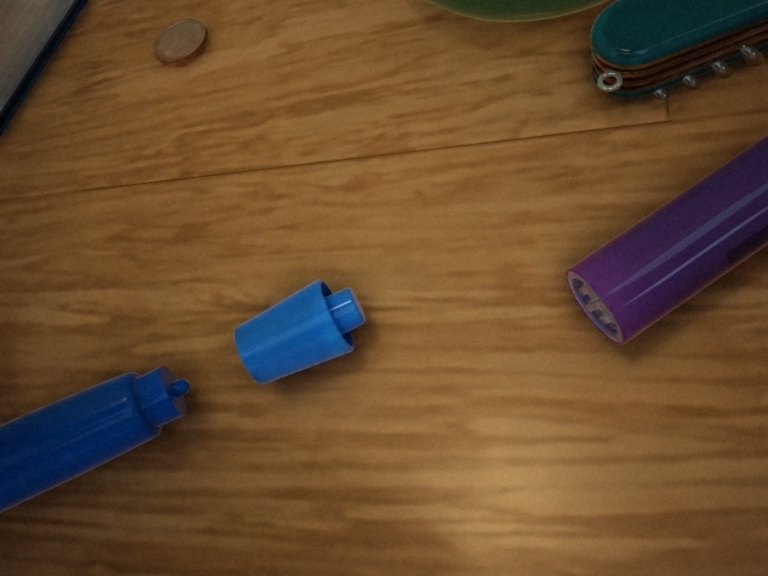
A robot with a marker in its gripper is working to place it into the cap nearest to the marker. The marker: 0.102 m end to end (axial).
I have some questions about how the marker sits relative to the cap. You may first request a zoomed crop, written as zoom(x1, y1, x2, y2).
zoom(0, 260, 290, 550)
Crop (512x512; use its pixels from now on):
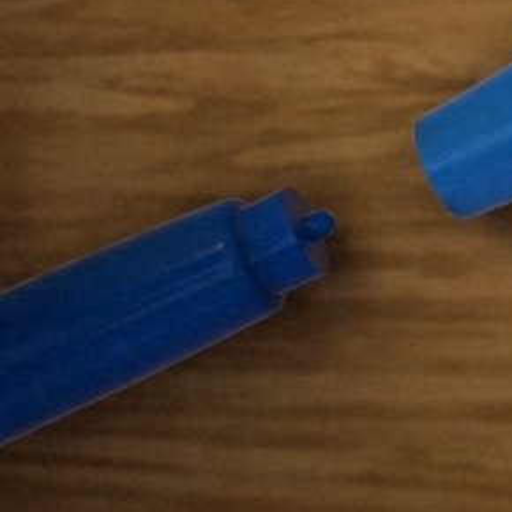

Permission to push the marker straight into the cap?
No. Swing the marker's rear end 8° away from the viewer, pivoting on its leading end. Then push it straight in.
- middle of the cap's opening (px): (441, 169)
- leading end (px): (334, 217)
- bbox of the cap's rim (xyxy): [415, 123, 466, 215]
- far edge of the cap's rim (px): (454, 163)
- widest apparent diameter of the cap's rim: 100 px
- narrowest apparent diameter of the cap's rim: 30 px
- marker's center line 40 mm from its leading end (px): (42, 349)
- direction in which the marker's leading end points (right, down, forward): [0.91, -0.41, 0.07]

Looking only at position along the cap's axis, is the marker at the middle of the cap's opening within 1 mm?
no
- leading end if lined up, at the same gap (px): (335, 219)
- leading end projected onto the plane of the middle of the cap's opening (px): (440, 167)
